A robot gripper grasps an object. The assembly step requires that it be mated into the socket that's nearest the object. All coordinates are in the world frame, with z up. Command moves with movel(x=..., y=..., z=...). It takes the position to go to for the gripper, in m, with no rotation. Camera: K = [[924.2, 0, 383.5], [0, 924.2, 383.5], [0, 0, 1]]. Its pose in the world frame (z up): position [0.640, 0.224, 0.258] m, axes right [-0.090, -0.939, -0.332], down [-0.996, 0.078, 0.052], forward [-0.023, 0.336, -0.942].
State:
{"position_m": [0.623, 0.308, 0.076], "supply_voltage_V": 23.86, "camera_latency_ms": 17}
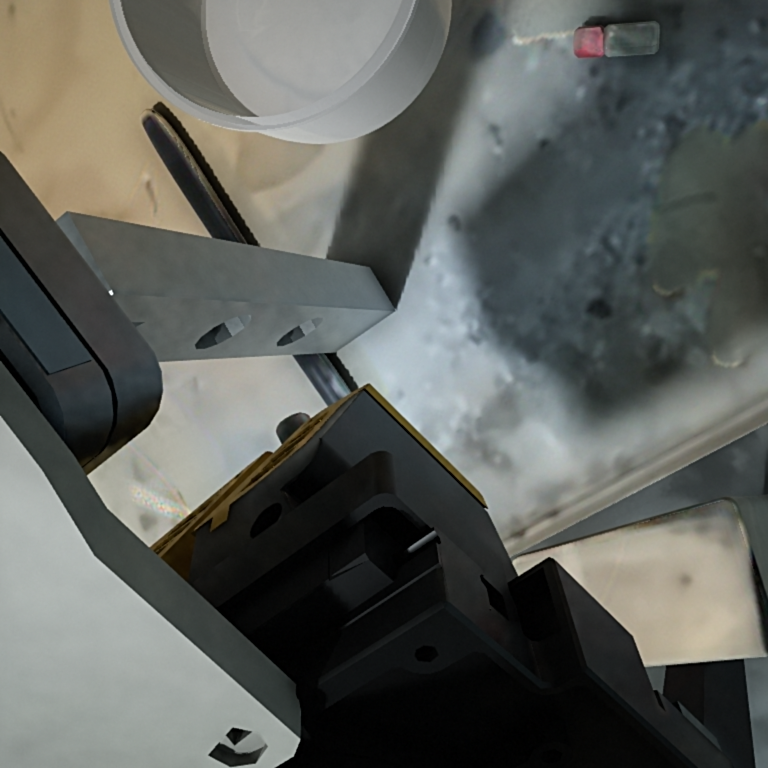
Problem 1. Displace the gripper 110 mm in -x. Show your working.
Now at [0.623, 0.308, 0.076]
Move by [-0.110, 0.000, 0.000]
x: 0.623 - 0.110 = 0.513
y: 0.308 + 0.000 = 0.308
z: 0.076 + 0.000 = 0.076
Answer: movel(x=0.513, y=0.308, z=0.076)
